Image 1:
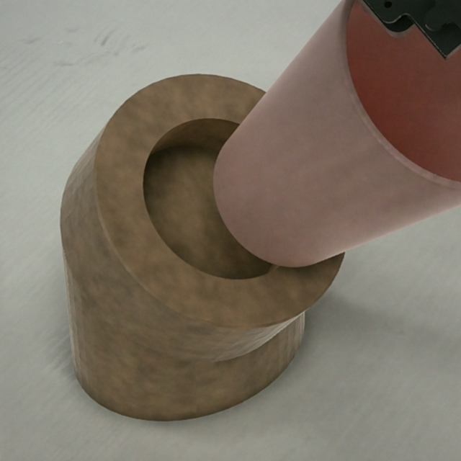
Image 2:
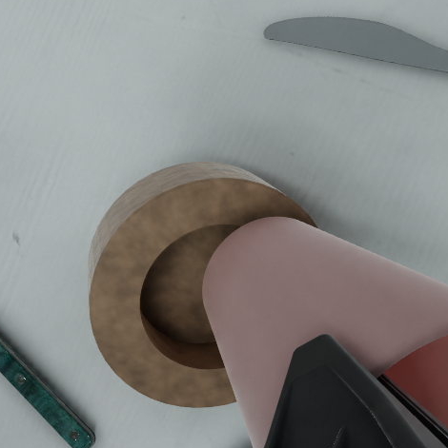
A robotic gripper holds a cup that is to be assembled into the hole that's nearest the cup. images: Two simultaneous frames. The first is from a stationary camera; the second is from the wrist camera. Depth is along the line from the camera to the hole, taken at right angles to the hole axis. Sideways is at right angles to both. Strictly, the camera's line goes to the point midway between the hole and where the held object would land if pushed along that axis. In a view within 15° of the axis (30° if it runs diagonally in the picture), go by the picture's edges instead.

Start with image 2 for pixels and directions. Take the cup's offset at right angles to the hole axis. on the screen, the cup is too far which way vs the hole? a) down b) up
b
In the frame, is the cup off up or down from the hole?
up
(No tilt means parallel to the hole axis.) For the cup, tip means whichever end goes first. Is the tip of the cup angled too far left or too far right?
Too far left
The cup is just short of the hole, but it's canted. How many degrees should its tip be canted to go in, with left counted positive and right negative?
-3.3°
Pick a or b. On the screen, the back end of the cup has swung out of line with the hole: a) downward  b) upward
a
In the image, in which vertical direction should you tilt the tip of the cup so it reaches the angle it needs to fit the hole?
Down
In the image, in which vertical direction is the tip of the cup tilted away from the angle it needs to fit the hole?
Up
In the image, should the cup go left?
Yes
